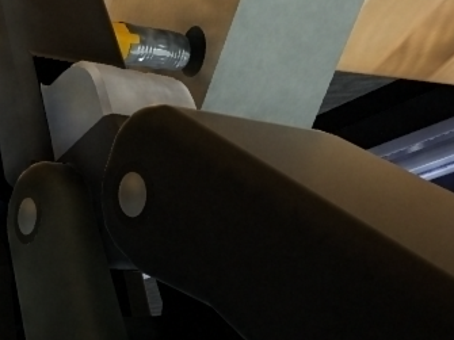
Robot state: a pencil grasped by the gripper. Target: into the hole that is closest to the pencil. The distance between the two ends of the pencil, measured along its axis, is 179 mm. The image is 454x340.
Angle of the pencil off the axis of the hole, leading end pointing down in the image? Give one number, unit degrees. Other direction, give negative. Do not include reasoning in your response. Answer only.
-1
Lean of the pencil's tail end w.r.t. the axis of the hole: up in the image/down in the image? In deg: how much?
Down, 1°
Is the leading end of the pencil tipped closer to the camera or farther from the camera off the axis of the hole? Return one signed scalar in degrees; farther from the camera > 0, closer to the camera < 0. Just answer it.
19
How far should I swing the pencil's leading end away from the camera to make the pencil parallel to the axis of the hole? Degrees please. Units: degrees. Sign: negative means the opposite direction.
-19
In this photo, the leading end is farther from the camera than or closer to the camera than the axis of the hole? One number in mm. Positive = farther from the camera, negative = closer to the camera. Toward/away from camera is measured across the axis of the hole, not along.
-1
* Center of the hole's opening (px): [192, 51]
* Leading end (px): [177, 51]
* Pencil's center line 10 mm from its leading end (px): [140, 46]
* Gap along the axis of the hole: 4 mm
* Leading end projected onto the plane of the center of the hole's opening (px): [193, 54]
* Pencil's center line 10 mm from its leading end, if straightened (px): [131, 44]
